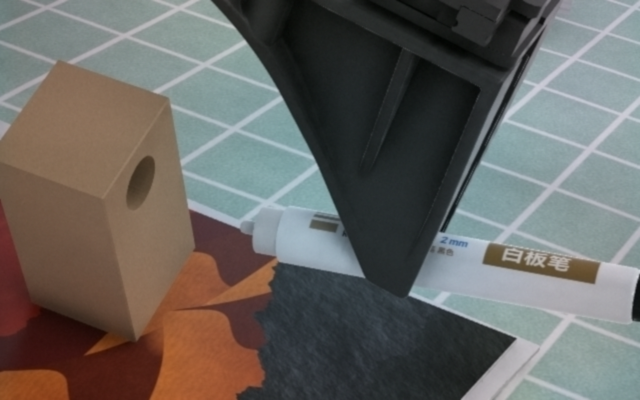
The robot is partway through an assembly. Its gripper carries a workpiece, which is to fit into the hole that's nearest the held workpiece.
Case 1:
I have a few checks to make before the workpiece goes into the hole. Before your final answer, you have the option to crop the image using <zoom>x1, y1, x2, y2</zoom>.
<zoom>70, 40, 410, 380</zoom>
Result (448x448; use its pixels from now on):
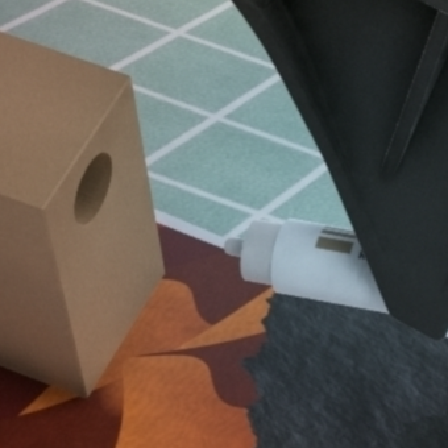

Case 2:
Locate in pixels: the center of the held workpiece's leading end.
[224, 244]

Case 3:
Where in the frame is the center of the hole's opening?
[93, 188]

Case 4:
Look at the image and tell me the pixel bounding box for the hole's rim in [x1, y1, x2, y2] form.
[74, 152, 112, 225]

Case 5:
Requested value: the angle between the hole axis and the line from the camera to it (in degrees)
67.7

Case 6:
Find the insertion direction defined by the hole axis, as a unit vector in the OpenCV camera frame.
[-0.90, -0.32, 0.29]

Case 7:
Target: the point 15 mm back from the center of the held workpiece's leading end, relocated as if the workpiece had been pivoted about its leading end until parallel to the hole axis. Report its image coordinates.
[288, 267]

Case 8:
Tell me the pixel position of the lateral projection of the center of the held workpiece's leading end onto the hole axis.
[228, 237]

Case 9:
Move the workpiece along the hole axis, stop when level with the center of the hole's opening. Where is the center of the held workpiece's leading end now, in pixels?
[88, 195]

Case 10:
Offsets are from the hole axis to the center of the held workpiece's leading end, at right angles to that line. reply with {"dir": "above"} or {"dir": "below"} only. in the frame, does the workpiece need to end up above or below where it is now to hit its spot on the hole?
{"dir": "above"}

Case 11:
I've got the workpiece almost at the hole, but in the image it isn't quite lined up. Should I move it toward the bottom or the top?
top

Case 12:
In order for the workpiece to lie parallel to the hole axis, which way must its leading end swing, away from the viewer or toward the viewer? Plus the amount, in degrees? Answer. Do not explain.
0.5 deg away
